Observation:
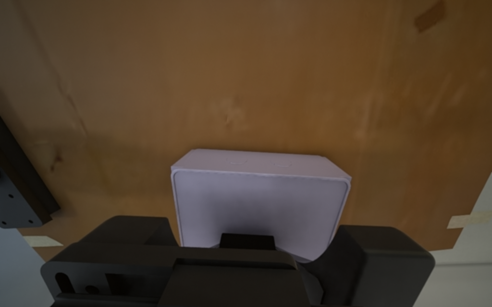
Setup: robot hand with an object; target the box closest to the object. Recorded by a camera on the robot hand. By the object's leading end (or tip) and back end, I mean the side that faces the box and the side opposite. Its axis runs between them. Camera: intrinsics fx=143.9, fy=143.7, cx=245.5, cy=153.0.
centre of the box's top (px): (254, 235)

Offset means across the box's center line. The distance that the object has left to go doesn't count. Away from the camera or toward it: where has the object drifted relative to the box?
Away from it
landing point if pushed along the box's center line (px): (247, 239)
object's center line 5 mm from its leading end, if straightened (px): (247, 247)

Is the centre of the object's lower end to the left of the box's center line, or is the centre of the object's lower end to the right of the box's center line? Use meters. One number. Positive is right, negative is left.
-0.007
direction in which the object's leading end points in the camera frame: [0.04, -0.35, 0.94]
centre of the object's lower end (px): (247, 242)
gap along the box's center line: 0.003 m

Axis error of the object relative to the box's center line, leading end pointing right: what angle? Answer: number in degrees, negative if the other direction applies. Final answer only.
0
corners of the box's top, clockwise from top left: (172, 169), (349, 180), (315, 283), (187, 274)

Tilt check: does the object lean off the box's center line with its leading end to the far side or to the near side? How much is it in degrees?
near side, 1 degree
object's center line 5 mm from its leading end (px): (247, 247)

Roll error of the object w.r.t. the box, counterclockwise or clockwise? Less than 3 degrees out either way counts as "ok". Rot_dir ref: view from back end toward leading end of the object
ok
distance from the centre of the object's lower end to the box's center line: 0.009 m
